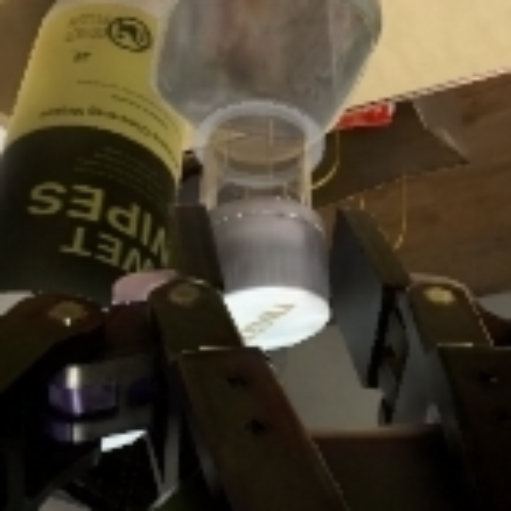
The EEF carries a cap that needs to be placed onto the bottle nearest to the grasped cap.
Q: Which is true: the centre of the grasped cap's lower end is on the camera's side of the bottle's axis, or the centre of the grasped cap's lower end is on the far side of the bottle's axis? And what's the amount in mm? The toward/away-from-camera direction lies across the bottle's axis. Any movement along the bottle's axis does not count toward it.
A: Camera's side, 0.3 mm

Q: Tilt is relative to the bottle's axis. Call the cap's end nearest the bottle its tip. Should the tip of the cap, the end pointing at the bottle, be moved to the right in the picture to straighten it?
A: Yes

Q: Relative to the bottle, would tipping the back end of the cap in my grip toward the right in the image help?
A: No
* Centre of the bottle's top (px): (256, 211)
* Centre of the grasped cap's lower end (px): (254, 237)
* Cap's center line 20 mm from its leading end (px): (263, 315)
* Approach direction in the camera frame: [0.14, -0.77, 0.62]
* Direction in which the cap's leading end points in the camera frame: [0.00, -0.79, 0.61]
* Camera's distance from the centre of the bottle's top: 19.0 cm
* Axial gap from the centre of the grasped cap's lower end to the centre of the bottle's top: 7.7 mm
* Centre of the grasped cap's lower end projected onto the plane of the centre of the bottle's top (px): (256, 210)
